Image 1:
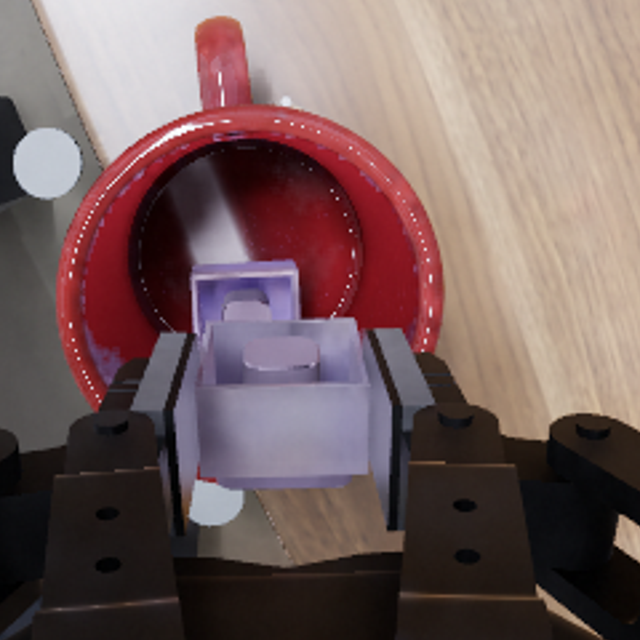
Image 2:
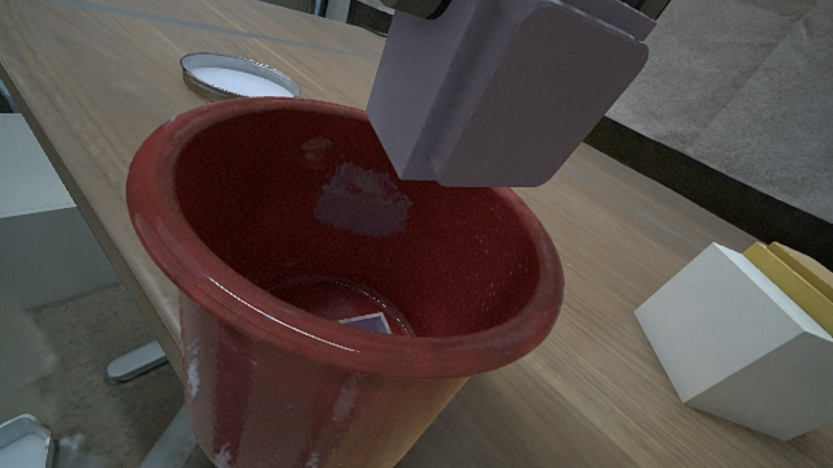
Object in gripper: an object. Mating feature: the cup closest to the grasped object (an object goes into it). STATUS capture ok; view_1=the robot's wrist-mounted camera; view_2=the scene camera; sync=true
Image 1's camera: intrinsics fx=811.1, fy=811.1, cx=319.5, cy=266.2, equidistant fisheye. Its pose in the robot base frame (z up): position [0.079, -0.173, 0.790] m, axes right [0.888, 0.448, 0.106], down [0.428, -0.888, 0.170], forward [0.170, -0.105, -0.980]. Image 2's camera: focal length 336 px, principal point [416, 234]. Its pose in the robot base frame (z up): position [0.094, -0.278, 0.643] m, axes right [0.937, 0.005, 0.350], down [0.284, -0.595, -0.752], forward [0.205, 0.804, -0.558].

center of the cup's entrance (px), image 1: [251, 305]
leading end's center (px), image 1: [281, 360]
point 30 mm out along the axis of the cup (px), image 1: [255, 339]
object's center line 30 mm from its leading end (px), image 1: [283, 428]
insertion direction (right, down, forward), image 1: [-0.11, -0.17, 0.98]
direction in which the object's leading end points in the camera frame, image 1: [-0.05, -0.31, 0.95]
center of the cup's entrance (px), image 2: [387, 183]
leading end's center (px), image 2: [451, 149]
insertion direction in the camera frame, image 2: [-0.35, 0.75, 0.56]
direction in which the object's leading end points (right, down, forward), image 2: [-0.36, 0.64, 0.67]
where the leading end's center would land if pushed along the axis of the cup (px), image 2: [425, 207]
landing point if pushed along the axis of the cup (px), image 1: [277, 342]
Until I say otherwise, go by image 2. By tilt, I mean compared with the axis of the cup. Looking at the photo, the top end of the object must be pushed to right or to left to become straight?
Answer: left
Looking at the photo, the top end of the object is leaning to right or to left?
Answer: right
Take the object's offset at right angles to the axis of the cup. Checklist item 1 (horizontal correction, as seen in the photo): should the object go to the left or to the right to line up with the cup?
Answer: Left
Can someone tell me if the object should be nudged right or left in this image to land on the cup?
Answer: It should be nudged left.
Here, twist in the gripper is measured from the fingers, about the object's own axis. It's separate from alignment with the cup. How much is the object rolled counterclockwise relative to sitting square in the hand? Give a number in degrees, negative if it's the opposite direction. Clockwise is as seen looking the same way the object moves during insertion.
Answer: 0
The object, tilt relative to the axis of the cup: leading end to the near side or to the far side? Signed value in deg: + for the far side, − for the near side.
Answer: 9
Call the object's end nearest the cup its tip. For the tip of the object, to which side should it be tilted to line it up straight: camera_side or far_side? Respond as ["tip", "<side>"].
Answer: ["tip", "camera_side"]
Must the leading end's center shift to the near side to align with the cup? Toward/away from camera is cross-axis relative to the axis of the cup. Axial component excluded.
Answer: no
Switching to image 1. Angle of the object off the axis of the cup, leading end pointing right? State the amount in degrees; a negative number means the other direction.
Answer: 3
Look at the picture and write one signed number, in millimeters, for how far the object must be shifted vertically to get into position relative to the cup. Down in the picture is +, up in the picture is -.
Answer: -9.0 mm
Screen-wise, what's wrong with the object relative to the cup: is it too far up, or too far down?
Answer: It's too far down on the screen.
